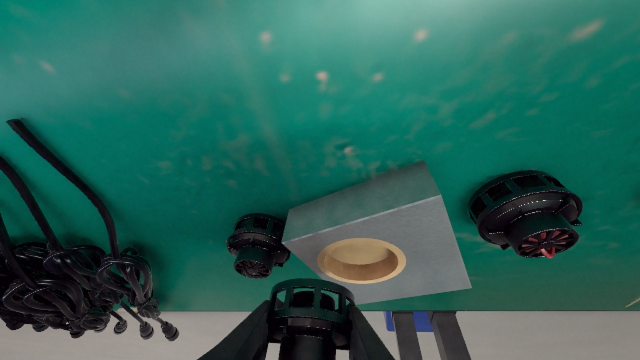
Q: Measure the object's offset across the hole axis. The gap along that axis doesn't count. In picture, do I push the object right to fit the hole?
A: Yes

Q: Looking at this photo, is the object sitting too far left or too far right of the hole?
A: It's sitting too far left.

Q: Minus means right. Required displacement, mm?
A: -23.4 mm

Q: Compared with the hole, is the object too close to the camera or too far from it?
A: Too close
